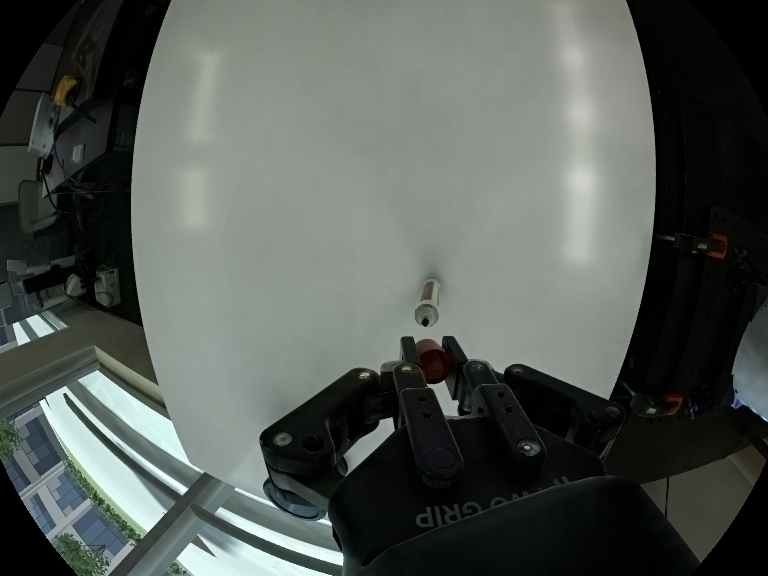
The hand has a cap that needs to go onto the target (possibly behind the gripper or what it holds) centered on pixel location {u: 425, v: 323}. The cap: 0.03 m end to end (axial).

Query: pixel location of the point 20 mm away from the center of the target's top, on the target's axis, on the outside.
[422, 335]
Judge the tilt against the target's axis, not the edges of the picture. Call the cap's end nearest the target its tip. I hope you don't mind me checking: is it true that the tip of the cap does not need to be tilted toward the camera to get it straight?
No
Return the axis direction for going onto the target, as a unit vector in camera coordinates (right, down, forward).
[0.20, -0.23, 0.95]
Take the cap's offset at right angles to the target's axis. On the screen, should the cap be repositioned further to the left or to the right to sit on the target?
It should be repositioned further to the left.
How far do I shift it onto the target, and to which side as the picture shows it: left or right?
3.8 mm to the left
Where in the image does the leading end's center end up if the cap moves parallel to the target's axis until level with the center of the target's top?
[428, 339]
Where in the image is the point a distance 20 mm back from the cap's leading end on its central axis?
[431, 363]
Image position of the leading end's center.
[426, 353]
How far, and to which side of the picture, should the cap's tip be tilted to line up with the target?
10.8° to the right
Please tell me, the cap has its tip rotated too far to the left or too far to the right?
Too far to the left.
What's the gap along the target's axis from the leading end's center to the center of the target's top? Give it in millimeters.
21.6 mm
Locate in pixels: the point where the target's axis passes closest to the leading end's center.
[422, 336]
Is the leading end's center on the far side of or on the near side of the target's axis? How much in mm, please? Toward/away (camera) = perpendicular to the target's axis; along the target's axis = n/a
10.4 mm to the far side
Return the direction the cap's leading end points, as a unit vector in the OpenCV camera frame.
[-0.01, -0.07, 1.00]
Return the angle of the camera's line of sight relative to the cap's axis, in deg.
19.1
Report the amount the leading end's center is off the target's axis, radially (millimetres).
11.1
